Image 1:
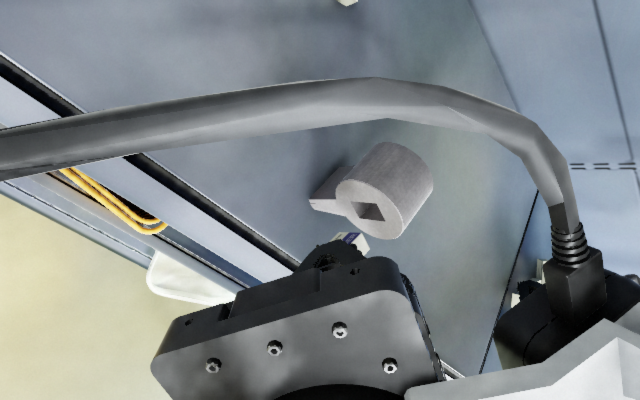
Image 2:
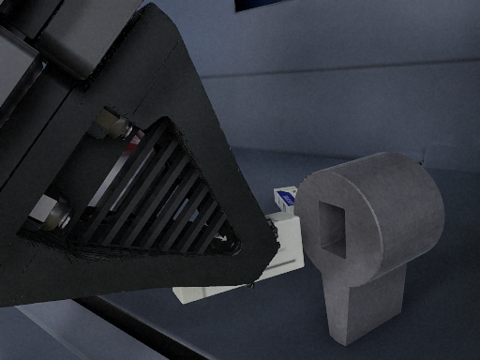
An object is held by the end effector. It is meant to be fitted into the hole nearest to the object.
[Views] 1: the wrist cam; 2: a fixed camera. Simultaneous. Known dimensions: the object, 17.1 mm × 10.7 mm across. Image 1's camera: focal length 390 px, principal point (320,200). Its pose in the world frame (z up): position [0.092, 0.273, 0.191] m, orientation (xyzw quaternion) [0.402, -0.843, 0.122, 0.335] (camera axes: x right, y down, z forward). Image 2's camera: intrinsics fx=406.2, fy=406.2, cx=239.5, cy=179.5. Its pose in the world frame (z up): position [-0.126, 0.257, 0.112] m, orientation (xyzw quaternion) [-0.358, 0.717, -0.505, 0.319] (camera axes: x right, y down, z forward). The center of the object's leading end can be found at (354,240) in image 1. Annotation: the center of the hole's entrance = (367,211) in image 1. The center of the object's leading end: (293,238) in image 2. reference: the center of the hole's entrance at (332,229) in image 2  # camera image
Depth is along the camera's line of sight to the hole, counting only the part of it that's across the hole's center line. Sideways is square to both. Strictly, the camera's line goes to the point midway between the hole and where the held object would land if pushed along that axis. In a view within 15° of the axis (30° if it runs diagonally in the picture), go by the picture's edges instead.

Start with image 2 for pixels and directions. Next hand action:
Tilt the object's back end 5° down in the image and 6° closer to the camera, pivoting on its leading end. Twist it 6° clockwise, as seen from its back end. Move the object 2.2 mm down in the image and 4.0 mm farther from the camera. Then push it straight in.
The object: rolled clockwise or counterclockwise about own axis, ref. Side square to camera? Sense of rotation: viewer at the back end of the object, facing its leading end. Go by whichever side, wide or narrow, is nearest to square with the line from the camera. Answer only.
clockwise
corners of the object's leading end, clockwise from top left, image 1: (339,231), (362,232), (370,249), (347,247)
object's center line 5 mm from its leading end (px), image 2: (280,241)
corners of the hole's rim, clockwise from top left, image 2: (318,200), (344,209), (346,259), (320,248)
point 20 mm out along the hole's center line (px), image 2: (289,246)
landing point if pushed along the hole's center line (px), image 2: (336,221)
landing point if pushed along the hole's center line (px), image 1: (374,214)
